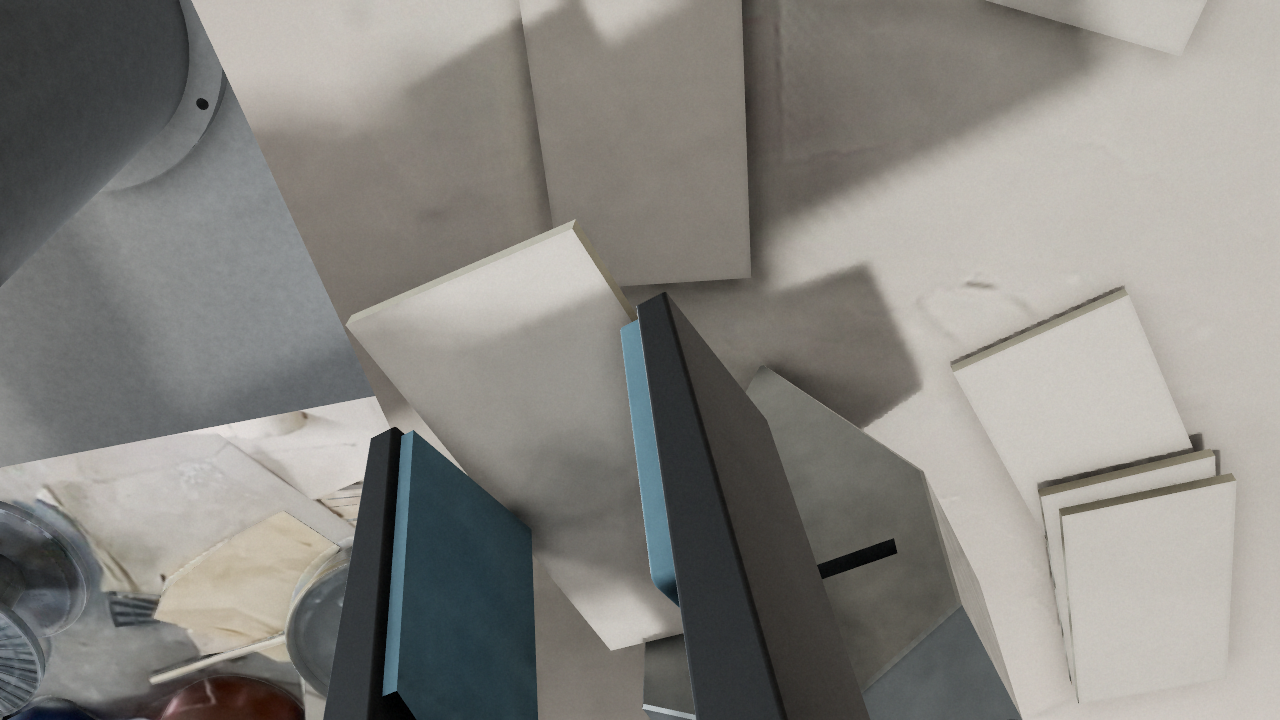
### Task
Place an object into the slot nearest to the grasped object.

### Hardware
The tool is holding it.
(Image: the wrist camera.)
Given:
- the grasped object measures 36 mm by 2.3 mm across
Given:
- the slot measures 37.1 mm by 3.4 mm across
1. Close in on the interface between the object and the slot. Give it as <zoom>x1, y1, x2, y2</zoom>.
<zoom>310, 80, 950, 720</zoom>
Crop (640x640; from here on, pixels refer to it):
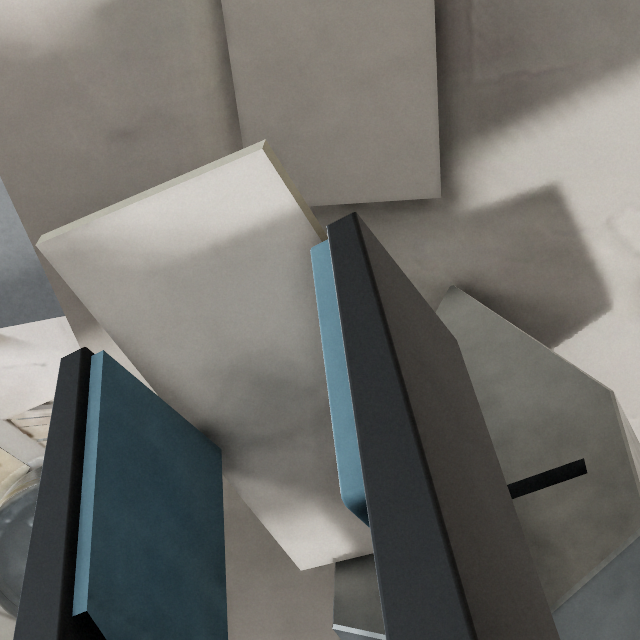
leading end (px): (398, 541)
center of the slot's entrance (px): (475, 503)
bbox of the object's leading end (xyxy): [300, 510, 502, 570]
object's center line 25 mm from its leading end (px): (322, 437)
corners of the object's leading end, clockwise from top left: (303, 559), (502, 510), (502, 522), (300, 570)
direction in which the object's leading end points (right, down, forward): [0.48, 0.73, 0.48]
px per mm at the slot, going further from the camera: 4.4
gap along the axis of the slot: 0.8 mm
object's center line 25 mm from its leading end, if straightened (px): (323, 436)
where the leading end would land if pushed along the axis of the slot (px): (400, 544)

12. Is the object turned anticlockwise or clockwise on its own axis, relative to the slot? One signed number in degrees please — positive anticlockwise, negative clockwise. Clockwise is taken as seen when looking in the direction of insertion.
-7

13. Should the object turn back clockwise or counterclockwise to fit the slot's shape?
counterclockwise

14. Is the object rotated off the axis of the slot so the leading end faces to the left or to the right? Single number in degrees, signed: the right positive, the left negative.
1

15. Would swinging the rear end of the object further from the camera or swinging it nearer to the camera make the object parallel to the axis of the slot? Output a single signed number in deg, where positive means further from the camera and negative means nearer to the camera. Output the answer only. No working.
0
